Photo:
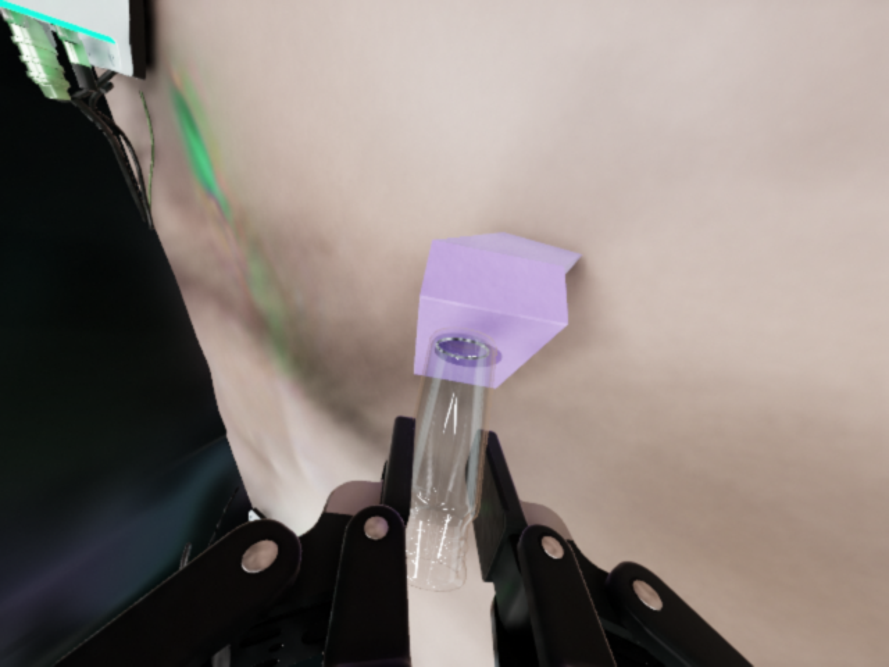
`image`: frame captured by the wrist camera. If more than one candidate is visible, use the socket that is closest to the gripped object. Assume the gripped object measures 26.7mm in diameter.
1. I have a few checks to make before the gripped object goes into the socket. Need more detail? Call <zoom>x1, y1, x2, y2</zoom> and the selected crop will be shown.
<zoom>230, 187, 710, 667</zoom>
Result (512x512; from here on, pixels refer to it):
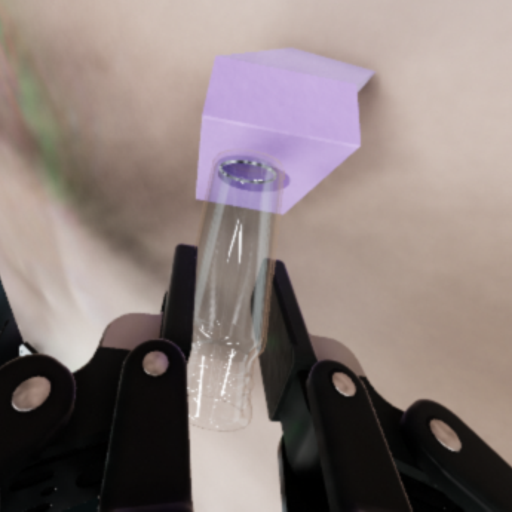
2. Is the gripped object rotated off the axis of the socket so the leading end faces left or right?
right
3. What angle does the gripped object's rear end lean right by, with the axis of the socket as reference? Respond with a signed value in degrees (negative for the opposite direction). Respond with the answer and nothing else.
-2
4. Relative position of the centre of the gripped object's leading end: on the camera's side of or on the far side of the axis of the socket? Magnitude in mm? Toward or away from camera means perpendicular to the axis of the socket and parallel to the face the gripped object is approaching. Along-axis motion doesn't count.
17.5 mm to the camera's side
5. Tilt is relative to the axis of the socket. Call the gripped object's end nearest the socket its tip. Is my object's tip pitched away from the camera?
No.
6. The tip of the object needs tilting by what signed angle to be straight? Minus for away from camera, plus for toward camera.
-4°
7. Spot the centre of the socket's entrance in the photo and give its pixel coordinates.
(253, 178)
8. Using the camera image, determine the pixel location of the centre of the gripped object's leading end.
(249, 162)
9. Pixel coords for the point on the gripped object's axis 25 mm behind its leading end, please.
(238, 230)
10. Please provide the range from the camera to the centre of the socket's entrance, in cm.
12.6 cm
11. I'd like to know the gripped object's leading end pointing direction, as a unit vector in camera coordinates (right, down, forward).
[0.18, -0.91, 0.38]
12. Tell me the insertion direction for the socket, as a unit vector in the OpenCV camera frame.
[0.14, -0.88, 0.45]
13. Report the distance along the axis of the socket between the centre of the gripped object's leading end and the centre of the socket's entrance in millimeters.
1.2 mm
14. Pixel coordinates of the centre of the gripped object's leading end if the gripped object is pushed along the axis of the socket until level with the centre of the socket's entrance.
(249, 159)
